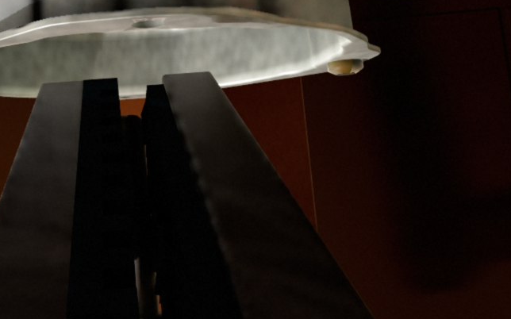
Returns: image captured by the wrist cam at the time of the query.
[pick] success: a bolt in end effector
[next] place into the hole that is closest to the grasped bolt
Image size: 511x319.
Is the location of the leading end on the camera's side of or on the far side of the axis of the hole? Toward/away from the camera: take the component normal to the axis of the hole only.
camera's side

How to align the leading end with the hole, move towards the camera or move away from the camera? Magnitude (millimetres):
3.5 mm away

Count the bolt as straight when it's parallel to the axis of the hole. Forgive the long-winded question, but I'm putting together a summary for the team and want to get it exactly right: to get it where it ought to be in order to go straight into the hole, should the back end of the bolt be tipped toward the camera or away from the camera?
Away

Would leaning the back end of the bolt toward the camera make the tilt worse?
Yes

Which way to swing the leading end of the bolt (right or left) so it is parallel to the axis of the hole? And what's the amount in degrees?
1 deg right

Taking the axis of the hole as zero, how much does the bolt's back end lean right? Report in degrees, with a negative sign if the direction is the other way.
1
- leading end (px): [127, 116]
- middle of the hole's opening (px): [148, 24]
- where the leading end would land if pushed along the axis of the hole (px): [121, 20]
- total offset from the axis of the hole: 5.1 mm
